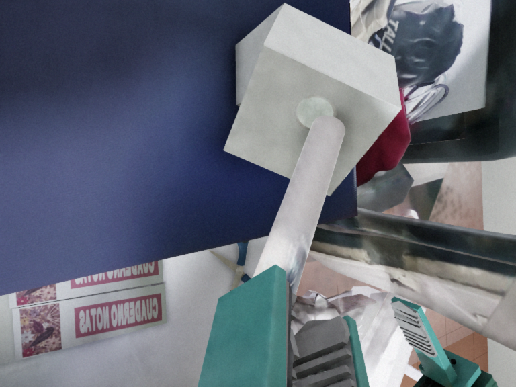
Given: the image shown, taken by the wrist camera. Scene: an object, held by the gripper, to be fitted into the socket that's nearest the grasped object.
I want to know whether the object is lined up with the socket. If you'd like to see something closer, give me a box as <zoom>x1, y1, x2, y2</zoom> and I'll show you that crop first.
<zoom>230, 50, 390, 210</zoom>
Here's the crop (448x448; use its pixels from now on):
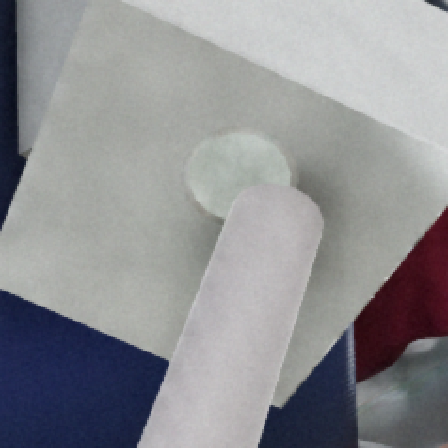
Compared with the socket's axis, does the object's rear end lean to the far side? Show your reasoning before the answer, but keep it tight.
Leading end at [276, 220]
30 mm back along its center line: [231, 350]
If it were straight, that would be at [261, 334]
The difference has a component of 22.7 px to the far side
At about 4.98 px/mm, that's 22.7 / 4.98 = 4.6 mm
Its rear end leans asin(4.6 / 30) = 9° that way, so its leading end points to the near side
Answer: yes
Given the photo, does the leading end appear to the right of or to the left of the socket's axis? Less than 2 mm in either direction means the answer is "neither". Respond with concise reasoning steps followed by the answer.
Leading end at [276, 220], socket at [239, 178]
Gap along the axis ≈ 4.4 mm
Pushed straight in, it lands at [278, 205]
Its miss has a component of 42.5 px right
Scale that way ≈ 5.89 px/mm
Offset = 42.5 / 5.89 = 7.2 mm
Answer: right
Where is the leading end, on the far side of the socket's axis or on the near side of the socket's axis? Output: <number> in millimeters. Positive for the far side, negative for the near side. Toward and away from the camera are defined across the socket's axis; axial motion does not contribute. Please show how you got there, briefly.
Leading end at [276, 220], socket at [239, 178]
Gap along the axis ≈ 4.4 mm
Pushed straight in, it lands at [278, 205]
Its miss has a component of 22.3 px to the far side
Scale that way ≈ 5.02 px/mm
Offset = 22.3 / 5.02 = 4.4 mm
Answer: 4.4
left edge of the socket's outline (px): [188, 173]
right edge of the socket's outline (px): [290, 184]
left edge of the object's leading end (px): [230, 210]
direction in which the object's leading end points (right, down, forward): [0.34, -0.77, 0.54]
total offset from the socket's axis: 8.5 mm
